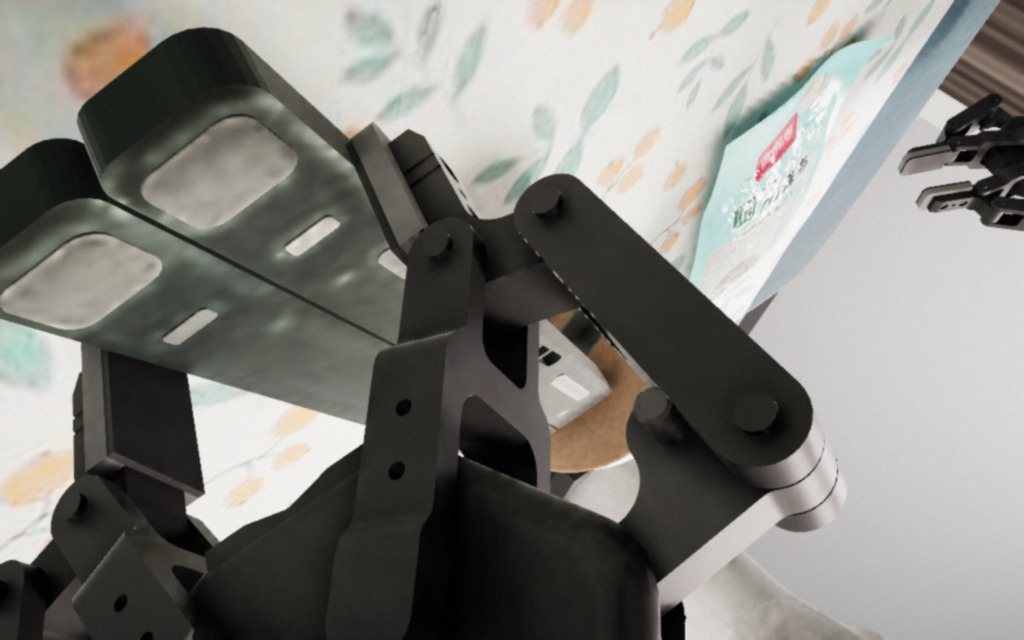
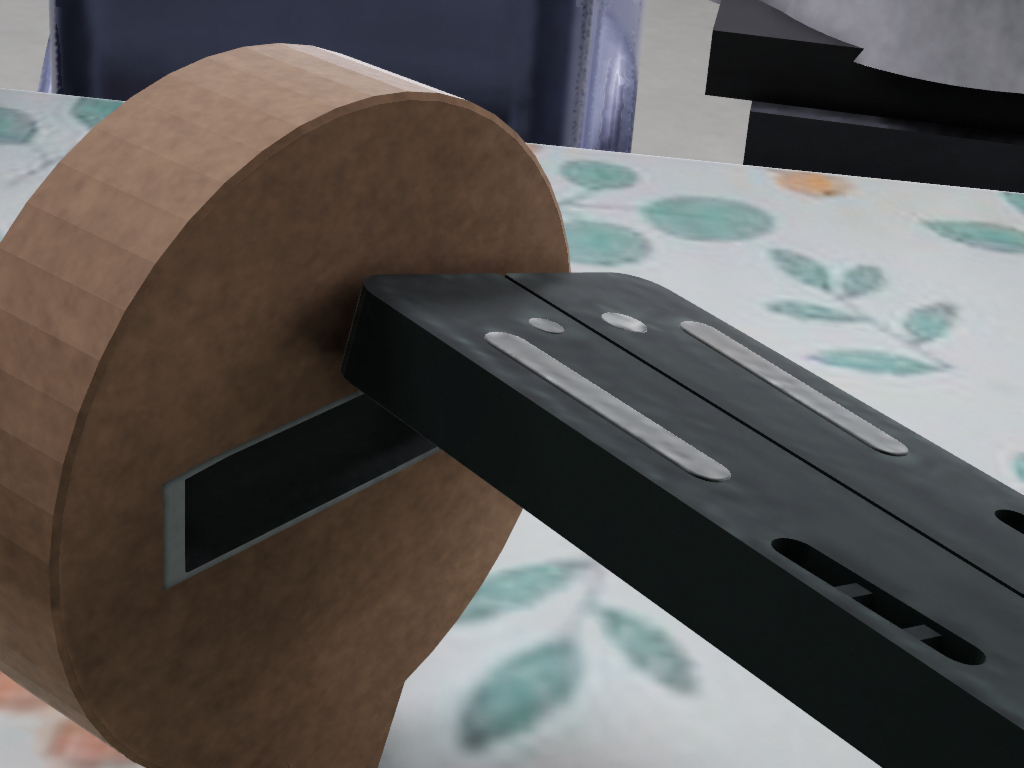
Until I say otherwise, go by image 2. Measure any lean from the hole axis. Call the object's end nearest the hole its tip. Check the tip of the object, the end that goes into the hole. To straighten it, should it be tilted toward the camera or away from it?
Toward the camera
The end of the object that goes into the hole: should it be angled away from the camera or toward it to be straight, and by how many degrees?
Toward the camera, 7°
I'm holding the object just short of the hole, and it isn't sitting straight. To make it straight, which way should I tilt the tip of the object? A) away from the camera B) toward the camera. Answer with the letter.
B
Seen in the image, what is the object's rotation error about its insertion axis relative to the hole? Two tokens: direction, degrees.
clockwise 13
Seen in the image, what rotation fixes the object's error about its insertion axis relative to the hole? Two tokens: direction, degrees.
anticlockwise 13
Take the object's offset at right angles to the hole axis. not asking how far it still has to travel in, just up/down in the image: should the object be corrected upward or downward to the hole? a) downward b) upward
a
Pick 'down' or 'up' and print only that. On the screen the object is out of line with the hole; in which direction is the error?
up
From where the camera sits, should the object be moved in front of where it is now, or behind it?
in front
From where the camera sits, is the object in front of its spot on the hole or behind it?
behind
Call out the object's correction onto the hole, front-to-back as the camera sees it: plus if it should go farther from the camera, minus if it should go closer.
-10.5 mm
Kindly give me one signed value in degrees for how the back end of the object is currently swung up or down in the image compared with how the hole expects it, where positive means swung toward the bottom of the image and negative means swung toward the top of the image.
+7°
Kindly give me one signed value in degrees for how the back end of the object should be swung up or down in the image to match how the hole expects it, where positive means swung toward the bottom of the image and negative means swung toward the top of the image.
-7°
